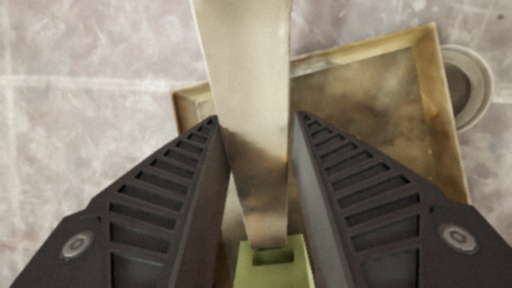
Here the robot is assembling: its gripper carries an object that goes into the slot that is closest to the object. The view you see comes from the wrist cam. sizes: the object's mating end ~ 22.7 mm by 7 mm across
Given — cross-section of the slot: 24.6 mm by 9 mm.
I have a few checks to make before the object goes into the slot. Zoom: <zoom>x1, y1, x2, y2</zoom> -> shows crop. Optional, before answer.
<zoom>160, 88, 360, 288</zoom>
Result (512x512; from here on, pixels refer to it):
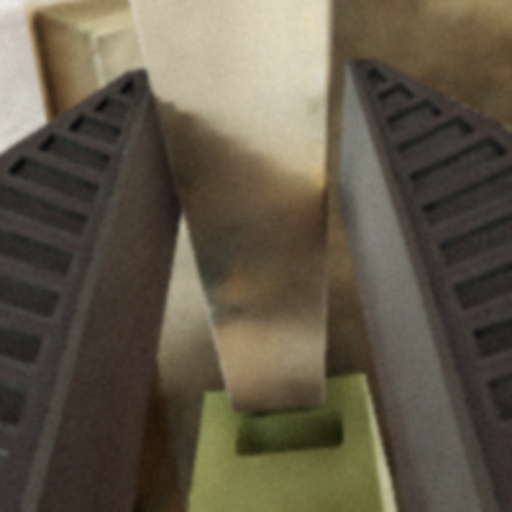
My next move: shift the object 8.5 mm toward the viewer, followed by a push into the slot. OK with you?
No. Tilt the object's rear end 7° to the left and 12° away from the viewer, pivoting on its leading end. Turn it 3° clockwise, as seen from its rear end. Then make that move, and slide it straight in.
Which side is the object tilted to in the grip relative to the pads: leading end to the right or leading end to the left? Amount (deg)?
right, 1°
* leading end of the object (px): [277, 396]
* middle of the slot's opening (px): [288, 432]
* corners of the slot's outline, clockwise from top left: [238, 419], [340, 408], [344, 446], [235, 456]
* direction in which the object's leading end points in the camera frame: [0.09, 0.79, 0.61]
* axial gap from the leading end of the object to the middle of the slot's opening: 1.6 mm
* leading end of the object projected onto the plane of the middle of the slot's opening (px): [279, 400]
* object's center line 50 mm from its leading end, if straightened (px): [217, 235]
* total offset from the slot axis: 8.5 mm
